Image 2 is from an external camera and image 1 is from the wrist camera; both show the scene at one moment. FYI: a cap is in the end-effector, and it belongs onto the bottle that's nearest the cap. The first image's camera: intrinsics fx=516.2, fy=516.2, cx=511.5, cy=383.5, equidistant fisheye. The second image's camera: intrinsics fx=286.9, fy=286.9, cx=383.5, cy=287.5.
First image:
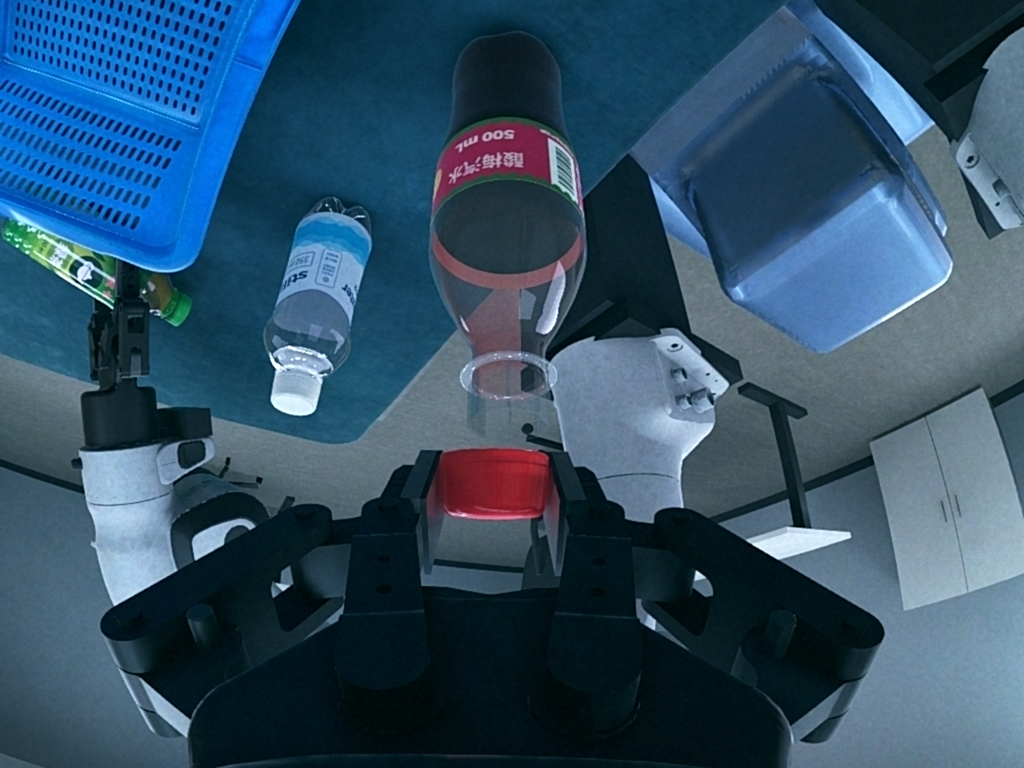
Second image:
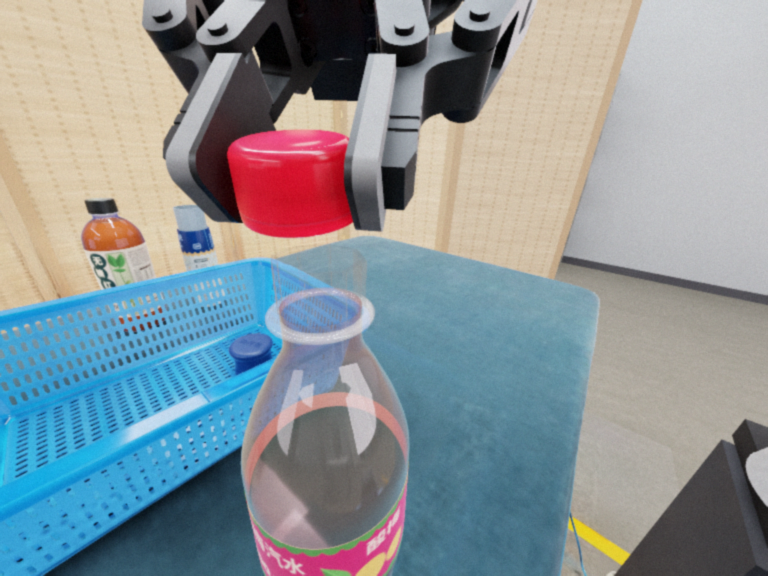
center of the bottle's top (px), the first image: (509, 426)
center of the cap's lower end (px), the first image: (494, 456)
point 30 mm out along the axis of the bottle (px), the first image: (510, 520)
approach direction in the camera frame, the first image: [-0.01, -0.87, 0.49]
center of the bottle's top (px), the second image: (318, 257)
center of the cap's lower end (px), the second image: (304, 211)
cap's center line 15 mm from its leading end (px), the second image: (294, 151)
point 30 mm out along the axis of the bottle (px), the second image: (311, 134)
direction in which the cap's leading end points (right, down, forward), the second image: [-0.01, 0.79, 0.62]
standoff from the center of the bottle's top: 11.6 mm
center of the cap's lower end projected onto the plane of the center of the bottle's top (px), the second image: (307, 251)
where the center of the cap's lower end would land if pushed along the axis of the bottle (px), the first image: (494, 420)

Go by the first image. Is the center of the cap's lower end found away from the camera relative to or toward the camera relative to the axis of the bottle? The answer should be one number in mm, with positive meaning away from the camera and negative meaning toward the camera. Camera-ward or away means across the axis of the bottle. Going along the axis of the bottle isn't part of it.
-4.2

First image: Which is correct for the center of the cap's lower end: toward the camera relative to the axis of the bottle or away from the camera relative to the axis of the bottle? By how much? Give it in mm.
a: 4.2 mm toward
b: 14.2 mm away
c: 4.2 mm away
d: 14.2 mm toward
a

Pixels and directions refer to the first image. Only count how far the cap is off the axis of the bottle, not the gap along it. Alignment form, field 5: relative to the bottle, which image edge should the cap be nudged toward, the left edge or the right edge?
Right edge

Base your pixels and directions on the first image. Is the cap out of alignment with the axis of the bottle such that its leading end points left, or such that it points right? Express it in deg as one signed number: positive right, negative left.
1

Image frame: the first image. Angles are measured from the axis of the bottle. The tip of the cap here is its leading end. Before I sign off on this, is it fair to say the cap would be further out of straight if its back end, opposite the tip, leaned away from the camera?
Yes

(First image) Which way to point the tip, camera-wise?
Away from the camera.
